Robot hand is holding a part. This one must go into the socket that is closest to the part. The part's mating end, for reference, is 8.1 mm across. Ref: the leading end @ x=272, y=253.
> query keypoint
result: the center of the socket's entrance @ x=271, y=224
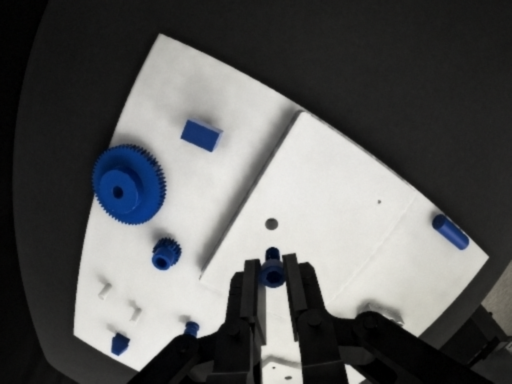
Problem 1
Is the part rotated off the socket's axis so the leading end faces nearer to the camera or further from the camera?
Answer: Further
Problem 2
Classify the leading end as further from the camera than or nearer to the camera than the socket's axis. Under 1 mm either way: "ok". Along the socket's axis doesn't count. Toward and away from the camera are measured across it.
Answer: Further
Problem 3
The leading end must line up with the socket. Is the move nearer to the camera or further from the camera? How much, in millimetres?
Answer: Nearer, 2 mm
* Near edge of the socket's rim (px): x=271, y=218
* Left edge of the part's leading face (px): x=265, y=253
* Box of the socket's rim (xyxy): [265, 218, 278, 230]
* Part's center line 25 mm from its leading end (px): x=273, y=274
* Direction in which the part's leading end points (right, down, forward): [0.04, -0.20, 0.98]
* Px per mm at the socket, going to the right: 1.5
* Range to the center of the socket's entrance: 17.7 cm
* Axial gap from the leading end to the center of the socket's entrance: 33 mm
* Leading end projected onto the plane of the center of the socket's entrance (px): x=271, y=227
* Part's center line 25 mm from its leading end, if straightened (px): x=273, y=280
